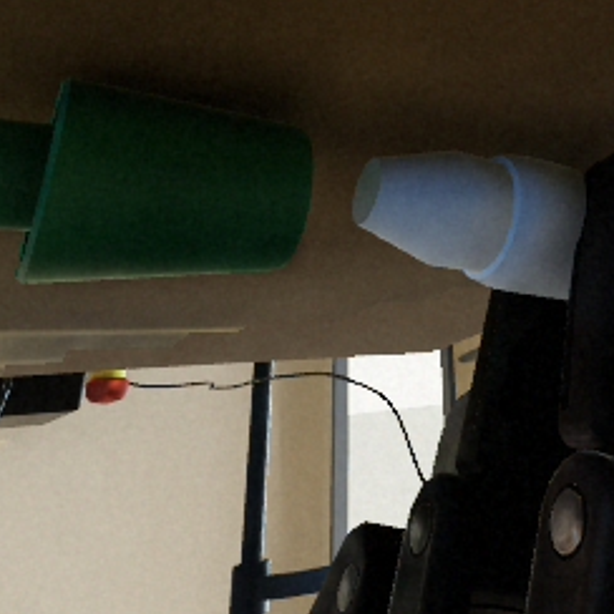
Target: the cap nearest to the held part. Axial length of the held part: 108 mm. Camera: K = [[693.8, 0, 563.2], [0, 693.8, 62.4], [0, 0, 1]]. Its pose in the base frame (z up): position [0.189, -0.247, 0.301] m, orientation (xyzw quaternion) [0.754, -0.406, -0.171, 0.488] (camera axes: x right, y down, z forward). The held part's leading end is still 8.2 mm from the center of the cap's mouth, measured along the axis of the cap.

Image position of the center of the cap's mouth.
(287, 196)
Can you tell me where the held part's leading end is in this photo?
(366, 190)
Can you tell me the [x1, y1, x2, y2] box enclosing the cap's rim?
[265, 132, 311, 262]
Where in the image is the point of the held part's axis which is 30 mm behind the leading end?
(567, 232)
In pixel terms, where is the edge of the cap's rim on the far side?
(268, 194)
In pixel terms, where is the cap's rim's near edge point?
(309, 198)
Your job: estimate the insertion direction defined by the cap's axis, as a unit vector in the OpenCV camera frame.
[-0.78, -0.20, -0.59]
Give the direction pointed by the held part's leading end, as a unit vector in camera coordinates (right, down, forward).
[-0.80, -0.30, -0.53]
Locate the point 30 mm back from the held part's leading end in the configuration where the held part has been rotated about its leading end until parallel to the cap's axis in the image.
(563, 208)
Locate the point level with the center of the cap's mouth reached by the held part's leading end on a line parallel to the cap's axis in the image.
(296, 184)
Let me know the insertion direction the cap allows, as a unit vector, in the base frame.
[0.00, 1.00, 0.00]
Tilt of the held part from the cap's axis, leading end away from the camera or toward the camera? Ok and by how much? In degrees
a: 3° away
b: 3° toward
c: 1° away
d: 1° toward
a
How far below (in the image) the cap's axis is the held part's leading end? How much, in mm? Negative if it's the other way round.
-1
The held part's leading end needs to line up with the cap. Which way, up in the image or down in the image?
Down
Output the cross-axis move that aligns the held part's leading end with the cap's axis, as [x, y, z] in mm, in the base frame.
[-2.9, 0.0, 0.5]
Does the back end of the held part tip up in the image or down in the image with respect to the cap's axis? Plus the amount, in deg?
Down, 6°
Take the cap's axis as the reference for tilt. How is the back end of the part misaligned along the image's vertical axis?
Tilted down
